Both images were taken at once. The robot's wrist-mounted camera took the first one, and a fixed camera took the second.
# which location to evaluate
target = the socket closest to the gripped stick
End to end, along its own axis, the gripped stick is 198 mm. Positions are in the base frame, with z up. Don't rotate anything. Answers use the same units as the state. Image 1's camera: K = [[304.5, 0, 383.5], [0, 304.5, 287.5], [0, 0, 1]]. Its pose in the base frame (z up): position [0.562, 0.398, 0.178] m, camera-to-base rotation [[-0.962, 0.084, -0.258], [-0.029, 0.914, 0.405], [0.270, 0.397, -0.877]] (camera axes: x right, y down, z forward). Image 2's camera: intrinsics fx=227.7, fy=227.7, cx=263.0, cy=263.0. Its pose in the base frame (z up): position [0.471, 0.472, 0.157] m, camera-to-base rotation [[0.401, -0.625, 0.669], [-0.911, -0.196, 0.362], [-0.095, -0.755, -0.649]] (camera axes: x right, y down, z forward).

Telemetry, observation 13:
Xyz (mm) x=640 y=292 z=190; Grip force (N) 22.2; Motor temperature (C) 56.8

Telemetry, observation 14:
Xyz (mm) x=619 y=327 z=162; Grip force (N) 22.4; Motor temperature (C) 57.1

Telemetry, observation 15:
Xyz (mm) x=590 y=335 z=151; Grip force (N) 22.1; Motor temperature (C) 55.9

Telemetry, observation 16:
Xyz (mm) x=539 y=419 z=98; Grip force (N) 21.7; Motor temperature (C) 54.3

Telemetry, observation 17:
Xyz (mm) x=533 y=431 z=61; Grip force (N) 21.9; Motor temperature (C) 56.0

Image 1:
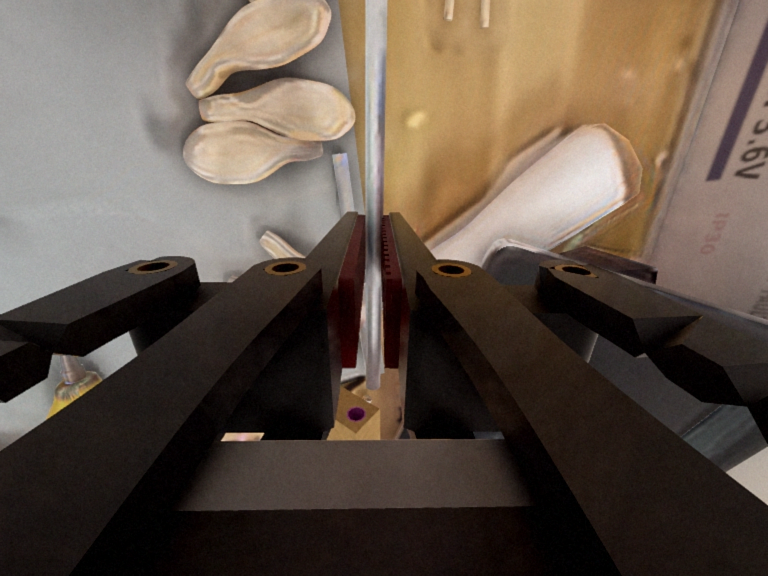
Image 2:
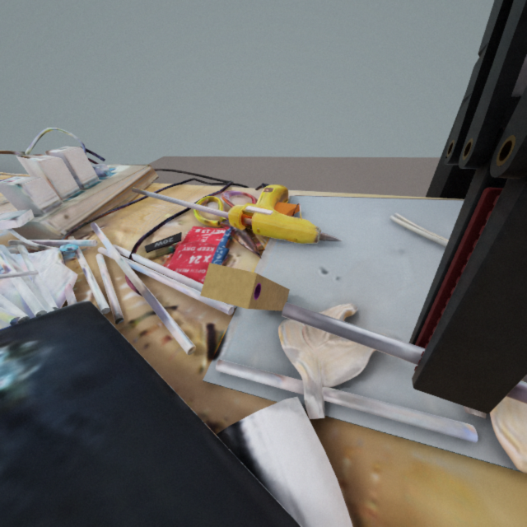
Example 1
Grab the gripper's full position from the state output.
x=533 y=431 z=61
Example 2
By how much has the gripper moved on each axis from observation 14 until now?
x=-86 y=104 z=-101
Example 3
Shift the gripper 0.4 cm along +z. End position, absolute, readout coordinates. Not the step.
x=533 y=431 z=65
